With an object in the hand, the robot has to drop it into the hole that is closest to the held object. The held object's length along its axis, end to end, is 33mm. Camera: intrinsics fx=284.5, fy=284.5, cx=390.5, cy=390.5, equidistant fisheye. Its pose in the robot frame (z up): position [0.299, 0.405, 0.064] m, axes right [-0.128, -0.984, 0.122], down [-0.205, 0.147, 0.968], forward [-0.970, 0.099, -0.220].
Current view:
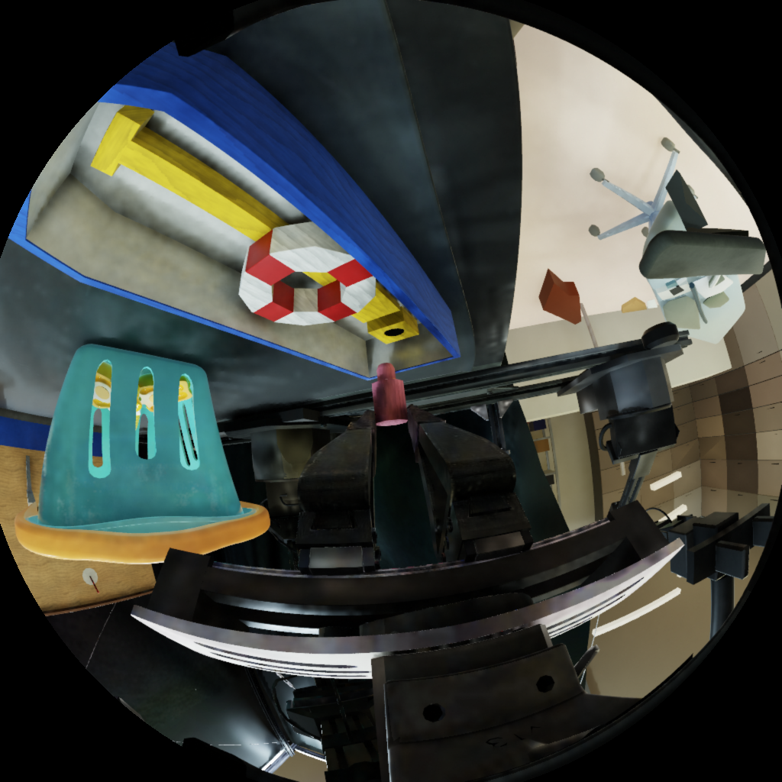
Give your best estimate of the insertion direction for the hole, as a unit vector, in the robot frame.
[0.00, 0.00, -1.00]
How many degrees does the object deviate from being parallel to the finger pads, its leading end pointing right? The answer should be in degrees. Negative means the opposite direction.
-3
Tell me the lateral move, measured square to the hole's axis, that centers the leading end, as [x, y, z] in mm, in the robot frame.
[4.8, -7.9, 0.0]
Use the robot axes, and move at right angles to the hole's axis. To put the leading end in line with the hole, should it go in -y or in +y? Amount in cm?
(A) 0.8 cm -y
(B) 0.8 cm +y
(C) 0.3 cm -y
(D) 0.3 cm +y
A
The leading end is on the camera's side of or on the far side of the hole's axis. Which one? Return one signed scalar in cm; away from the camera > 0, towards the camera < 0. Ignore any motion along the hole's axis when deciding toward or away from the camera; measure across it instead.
0.5
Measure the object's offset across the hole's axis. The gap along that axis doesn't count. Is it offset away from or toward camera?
Away
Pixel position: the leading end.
(385, 365)
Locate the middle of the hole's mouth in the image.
(394, 333)
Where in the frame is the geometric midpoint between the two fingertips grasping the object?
(390, 415)
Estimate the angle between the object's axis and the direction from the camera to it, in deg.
69°
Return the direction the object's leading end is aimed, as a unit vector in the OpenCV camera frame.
[-0.11, -0.96, 0.27]
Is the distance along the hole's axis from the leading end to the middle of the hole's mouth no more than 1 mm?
No
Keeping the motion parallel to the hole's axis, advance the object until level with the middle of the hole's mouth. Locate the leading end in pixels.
(381, 339)
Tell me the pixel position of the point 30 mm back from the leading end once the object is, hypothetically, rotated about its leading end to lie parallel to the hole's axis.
(391, 417)
